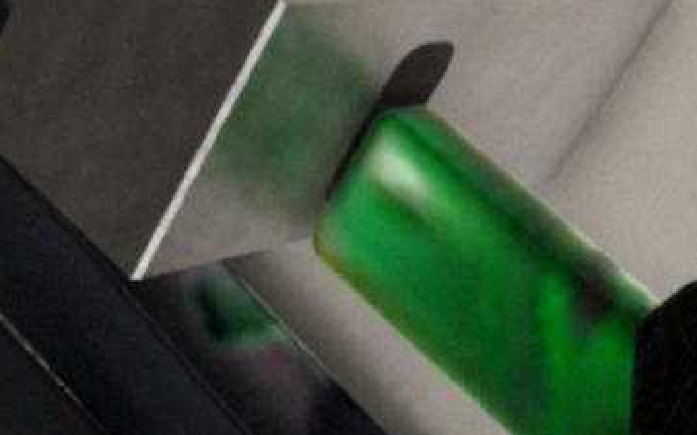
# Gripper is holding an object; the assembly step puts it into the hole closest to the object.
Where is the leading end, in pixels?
(359, 169)
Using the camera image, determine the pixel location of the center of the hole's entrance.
(389, 123)
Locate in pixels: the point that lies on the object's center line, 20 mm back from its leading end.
(475, 275)
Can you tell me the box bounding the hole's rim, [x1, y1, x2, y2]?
[326, 41, 454, 202]
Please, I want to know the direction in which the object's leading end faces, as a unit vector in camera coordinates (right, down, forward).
[-0.72, -0.65, 0.25]
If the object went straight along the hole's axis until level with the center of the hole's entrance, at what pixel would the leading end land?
(356, 167)
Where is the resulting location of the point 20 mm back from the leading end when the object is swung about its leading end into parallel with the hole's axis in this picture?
(477, 275)
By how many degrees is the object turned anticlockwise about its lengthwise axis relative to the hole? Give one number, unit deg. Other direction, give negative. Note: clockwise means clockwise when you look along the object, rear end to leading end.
+1.3
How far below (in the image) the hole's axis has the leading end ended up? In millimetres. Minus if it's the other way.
+6.5
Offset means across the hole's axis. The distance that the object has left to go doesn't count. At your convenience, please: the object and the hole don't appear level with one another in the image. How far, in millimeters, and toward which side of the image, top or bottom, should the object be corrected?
Toward the top, 6.5 mm
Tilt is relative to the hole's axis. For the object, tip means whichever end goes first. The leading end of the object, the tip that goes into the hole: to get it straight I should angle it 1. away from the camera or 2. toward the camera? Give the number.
2
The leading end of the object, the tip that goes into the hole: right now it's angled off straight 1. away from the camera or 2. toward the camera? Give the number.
1
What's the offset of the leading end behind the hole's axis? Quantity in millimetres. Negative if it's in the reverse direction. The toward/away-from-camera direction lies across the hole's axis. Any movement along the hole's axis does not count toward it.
+1.4
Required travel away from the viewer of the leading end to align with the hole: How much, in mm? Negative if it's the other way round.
-1.4
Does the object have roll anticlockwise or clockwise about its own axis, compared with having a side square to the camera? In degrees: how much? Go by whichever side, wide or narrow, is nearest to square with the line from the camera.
28.9 degrees anticlockwise
